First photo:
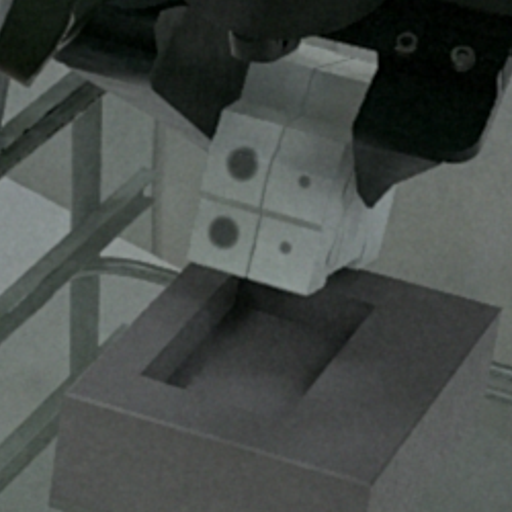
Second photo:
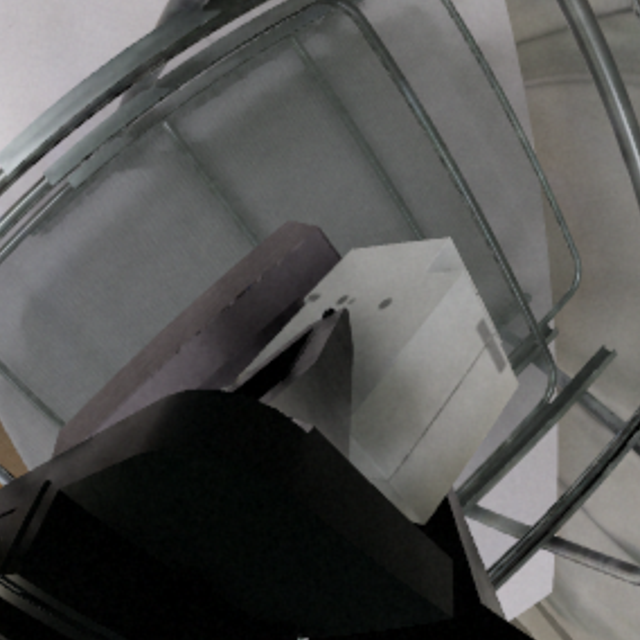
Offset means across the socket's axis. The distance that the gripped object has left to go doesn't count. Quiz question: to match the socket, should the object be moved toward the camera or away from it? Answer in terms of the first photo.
Toward it

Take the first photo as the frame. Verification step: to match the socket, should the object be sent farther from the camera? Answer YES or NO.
NO

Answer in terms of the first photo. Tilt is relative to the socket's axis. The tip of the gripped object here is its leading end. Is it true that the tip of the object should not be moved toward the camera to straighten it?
Yes

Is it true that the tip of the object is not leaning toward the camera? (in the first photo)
No

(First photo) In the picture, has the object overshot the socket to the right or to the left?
It has overshot to the right.

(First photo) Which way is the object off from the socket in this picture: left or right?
right

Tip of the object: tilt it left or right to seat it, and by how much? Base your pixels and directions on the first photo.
Right by 3°

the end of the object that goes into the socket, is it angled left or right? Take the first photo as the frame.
left
